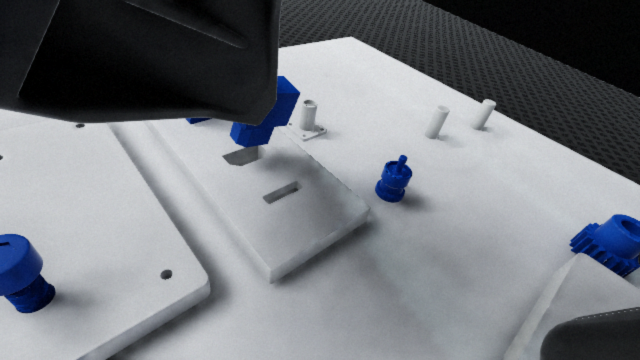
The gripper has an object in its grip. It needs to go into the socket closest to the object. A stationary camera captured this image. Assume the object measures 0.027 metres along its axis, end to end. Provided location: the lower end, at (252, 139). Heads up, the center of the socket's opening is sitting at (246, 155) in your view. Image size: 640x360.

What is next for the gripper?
Swing the object's back end 15 deg left, pivoting on its lower end. Move the object 2.2 mm left. Then slide it straight in.
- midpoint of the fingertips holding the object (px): (256, 99)
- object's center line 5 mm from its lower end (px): (255, 130)
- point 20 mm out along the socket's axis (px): (246, 116)
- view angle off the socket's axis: 51 deg
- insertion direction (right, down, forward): [-0.15, 0.73, 0.67]
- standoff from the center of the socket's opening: 9.1 mm
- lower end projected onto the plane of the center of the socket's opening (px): (251, 156)
